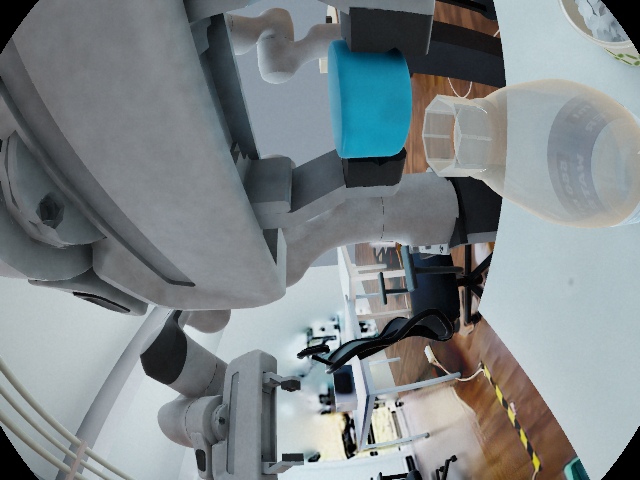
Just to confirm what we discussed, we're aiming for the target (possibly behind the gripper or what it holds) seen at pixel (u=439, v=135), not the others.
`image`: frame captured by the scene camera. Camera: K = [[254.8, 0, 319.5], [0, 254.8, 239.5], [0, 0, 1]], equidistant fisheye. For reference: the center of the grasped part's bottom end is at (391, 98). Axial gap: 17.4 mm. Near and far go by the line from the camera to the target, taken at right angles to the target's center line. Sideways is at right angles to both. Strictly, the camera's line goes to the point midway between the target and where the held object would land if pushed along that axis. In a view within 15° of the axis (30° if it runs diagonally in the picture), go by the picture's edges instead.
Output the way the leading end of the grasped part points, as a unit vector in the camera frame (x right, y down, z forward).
[1.00, -0.09, 0.00]

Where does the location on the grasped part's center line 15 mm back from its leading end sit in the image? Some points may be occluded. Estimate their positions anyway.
(333, 99)

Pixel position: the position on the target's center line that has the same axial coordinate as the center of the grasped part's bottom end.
(385, 133)

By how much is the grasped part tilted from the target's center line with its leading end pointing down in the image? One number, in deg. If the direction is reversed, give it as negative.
-1

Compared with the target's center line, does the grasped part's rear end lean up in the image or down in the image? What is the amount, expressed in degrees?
Down, 1°

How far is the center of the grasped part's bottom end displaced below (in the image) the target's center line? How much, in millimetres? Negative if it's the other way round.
-10.0

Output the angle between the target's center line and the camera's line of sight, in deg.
62°

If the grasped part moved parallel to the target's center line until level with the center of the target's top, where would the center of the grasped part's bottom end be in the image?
(449, 102)

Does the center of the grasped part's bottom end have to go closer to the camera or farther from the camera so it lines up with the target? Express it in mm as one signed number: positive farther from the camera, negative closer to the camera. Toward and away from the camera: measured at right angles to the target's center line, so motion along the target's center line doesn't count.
6.0

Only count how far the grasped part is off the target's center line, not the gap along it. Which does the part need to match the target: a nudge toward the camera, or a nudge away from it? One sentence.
It needs a nudge away from the camera.
